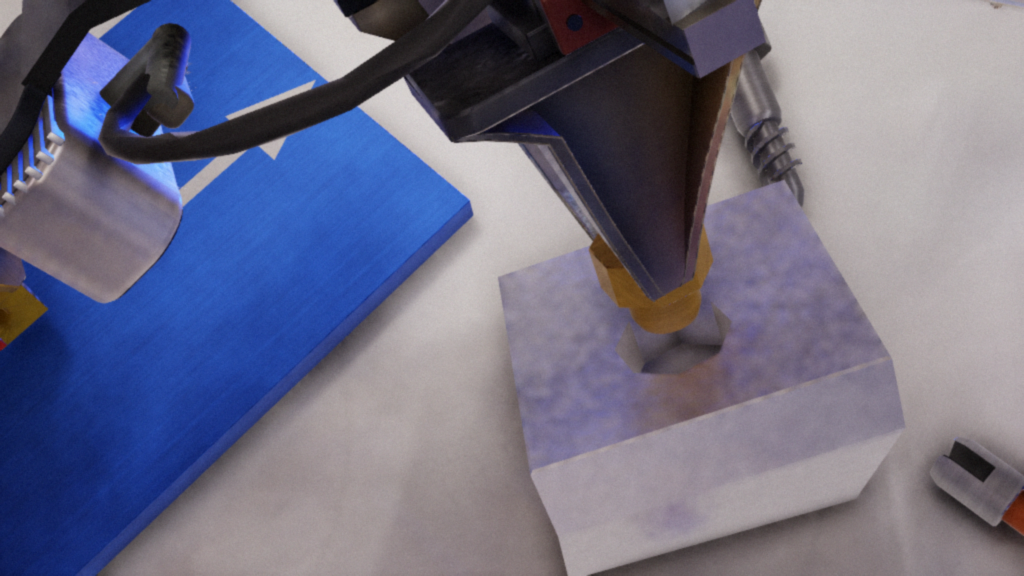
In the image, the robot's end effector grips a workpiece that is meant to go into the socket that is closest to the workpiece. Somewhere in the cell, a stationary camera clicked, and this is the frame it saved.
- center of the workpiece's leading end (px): (668, 314)
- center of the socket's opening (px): (672, 335)
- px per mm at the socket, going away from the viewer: 2.8

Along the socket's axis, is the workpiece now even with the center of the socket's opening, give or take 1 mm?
yes
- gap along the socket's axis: 0.0 cm
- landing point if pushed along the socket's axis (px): (669, 316)

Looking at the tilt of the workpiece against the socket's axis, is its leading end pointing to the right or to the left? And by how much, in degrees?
left, 1.1°

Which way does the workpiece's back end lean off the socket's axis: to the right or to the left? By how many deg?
right, 1.1°

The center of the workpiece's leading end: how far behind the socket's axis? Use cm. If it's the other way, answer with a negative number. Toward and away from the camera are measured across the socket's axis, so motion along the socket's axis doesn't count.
0.7

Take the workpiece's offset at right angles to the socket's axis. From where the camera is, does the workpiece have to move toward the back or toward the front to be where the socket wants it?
front
